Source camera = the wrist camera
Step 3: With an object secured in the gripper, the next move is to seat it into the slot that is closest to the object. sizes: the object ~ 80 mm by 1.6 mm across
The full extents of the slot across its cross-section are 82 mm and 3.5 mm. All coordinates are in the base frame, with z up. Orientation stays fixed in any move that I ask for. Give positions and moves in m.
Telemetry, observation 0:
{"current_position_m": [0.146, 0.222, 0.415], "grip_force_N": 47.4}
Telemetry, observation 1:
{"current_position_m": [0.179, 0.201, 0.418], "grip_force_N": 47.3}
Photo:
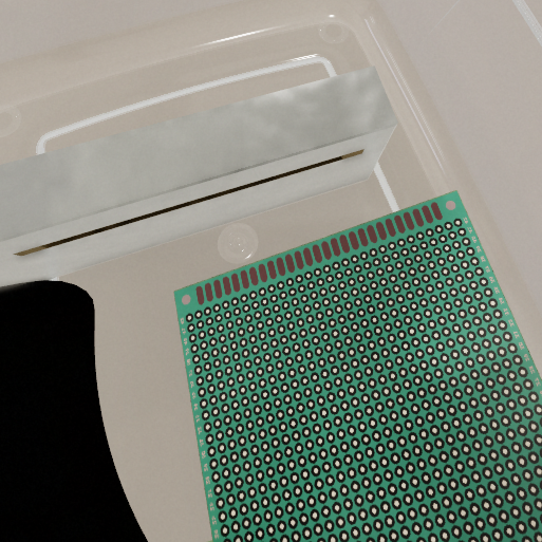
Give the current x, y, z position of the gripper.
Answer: [0.179, 0.201, 0.418]

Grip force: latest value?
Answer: 47.3 N

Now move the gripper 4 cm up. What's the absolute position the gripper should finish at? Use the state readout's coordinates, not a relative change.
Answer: [0.179, 0.201, 0.458]

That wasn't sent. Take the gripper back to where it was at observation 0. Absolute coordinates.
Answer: [0.146, 0.222, 0.415]
